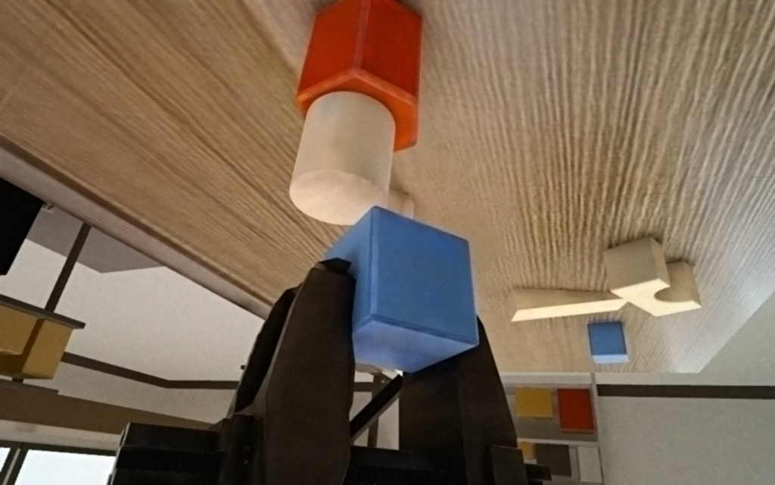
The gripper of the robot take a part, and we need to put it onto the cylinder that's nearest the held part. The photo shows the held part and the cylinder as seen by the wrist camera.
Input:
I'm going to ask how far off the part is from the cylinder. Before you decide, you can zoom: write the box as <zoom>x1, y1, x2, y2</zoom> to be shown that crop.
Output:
<zoom>160, 20, 570, 430</zoom>
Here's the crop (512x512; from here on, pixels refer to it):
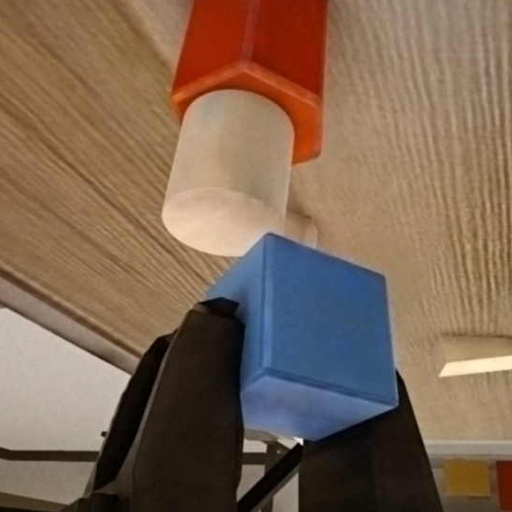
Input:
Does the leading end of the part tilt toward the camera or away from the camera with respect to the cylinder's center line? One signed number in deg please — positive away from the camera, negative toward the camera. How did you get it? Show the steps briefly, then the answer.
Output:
If it were straight, the part would be seen about 63° from end-on
It's seen about 58° from end-on
Its tail end leans 63 - 58 = 5° toward the camera, so its leading end points away from the camera
=> +5
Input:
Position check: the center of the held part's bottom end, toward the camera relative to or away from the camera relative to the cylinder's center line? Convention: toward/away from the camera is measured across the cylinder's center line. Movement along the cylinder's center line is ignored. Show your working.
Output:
Leading end at [293, 283], cylinder at [222, 227]
Gap along the axis ≈ 15.3 mm
Pushed straight on, it lands at [298, 224]
Its miss has a component of 12.2 px toward the camera
Scale that way ≈ 2.33 px/mm
Offset = 12.2 / 2.33 = 5.2 mm
=> toward
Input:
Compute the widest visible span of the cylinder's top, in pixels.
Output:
123 px
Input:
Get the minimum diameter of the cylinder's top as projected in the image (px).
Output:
65 px
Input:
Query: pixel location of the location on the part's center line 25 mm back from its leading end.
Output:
[293, 394]
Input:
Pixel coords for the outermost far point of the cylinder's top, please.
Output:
[222, 257]
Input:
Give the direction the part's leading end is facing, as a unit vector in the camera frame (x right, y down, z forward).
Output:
[0.01, -0.85, 0.53]
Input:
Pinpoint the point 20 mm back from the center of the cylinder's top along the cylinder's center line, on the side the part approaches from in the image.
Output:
[210, 303]
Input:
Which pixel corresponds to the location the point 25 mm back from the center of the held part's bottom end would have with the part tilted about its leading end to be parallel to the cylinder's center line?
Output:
[284, 396]
